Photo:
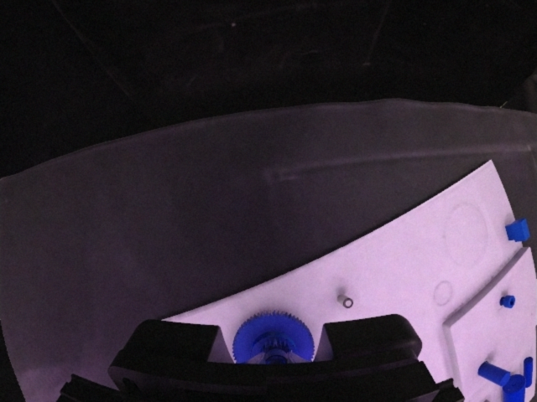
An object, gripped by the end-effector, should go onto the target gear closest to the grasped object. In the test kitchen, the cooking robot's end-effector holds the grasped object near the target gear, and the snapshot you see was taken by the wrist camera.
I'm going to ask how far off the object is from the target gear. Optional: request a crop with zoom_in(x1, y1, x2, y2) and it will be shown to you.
zoom_in(220, 270, 320, 370)
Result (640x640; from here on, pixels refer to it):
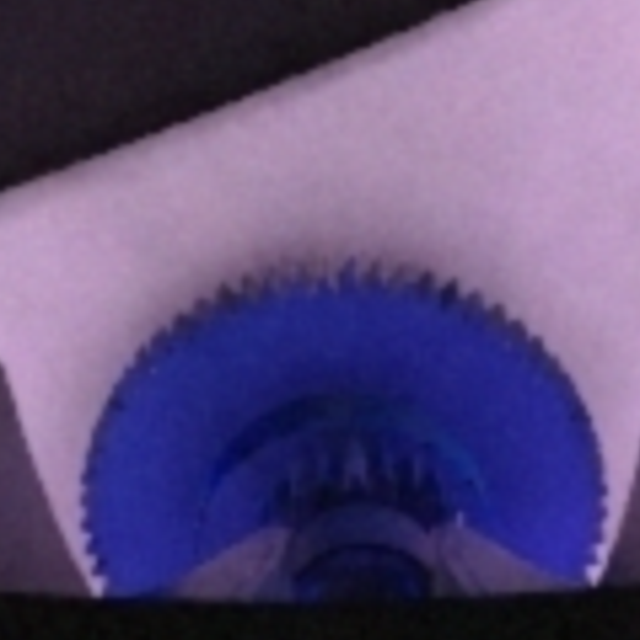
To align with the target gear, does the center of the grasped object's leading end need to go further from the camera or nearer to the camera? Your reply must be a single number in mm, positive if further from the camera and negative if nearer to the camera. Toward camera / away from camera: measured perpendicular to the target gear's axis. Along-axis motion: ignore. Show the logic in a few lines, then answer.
Leading end at (359, 528), target gear at (344, 553)
Gap along the axis ≈ 1.5 mm
Pushed straight on, it lands at (359, 522)
Its miss has a component of 30.5 px nearer to the camera
Scale that way ≈ 7.75 px/mm
Offset = 30.5 / 7.75 = 3.9 mm
Final answer: 3.9
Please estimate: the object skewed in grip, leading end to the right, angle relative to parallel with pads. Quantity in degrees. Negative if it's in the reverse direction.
-1
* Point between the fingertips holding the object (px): (355, 556)
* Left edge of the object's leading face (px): (258, 528)
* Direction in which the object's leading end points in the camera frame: [0.01, 0.18, 0.98]
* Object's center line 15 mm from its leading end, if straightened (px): (360, 583)
